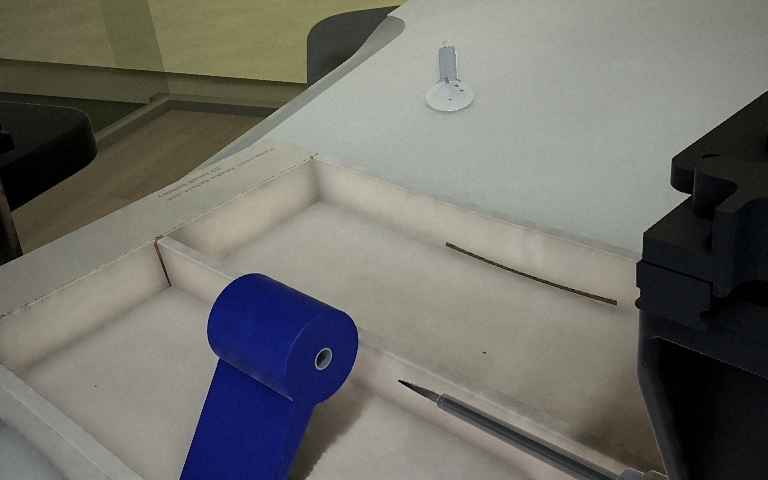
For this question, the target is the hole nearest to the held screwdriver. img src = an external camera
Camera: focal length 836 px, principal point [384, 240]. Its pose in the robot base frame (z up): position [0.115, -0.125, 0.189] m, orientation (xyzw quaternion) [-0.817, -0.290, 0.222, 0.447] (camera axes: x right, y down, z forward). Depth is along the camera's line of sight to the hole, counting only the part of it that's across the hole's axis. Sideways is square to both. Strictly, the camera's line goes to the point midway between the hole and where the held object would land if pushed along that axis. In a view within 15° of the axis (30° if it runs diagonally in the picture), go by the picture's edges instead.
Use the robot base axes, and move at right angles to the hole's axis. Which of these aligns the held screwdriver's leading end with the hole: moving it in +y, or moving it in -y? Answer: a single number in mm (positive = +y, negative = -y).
-9.1

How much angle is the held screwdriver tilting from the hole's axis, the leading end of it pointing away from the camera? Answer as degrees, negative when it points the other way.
+4

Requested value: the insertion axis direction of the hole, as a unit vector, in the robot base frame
[-1.00, 0.00, 0.00]

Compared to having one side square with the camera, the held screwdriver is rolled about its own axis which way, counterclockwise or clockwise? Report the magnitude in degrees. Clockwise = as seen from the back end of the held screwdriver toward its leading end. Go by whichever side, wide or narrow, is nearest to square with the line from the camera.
counterclockwise, 11 degrees

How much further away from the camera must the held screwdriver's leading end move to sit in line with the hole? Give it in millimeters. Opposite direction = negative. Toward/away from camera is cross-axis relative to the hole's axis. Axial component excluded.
-9.0

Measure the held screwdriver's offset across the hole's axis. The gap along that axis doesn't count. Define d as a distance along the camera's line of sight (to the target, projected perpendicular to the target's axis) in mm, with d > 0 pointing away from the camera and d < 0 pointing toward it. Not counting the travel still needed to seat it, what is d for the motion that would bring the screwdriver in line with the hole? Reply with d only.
-9.0

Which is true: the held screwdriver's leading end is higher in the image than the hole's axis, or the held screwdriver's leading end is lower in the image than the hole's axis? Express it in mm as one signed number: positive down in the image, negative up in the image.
-4.4

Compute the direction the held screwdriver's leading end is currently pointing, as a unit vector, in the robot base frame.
[-1.00, 0.04, -0.06]

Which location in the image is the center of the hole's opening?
[323, 358]

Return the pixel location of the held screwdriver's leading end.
[401, 380]

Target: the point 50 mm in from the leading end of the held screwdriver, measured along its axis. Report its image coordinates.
[558, 458]

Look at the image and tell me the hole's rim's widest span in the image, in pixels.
20 px

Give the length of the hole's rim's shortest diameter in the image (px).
12 px

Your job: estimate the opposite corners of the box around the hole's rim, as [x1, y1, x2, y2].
[316, 349, 330, 367]

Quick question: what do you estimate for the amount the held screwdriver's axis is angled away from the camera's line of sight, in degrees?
52 degrees

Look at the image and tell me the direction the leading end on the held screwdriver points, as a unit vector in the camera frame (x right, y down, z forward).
[-0.70, -0.24, 0.68]

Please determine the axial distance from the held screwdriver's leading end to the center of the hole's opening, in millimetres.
20.0 mm

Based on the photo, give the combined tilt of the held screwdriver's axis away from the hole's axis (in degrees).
4 degrees
